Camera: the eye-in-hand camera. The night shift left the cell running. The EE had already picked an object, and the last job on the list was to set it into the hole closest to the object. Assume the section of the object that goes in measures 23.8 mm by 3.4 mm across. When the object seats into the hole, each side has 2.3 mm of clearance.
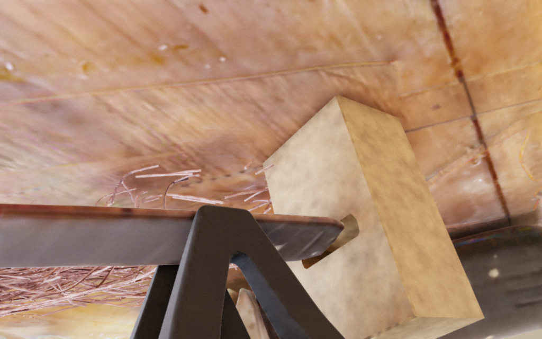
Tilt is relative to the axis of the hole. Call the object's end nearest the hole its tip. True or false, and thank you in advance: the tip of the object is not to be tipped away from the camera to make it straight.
False
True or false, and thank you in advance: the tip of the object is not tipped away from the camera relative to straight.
True
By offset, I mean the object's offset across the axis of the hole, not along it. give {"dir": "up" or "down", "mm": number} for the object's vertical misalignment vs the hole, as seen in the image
{"dir": "up", "mm": 0.7}
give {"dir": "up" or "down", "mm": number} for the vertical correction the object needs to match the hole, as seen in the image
{"dir": "down", "mm": 0.7}
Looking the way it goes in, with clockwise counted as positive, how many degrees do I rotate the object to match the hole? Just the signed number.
+6
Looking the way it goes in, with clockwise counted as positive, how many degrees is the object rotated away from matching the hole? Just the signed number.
-6
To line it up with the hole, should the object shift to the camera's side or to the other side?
the other side
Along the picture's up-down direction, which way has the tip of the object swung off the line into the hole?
Upward
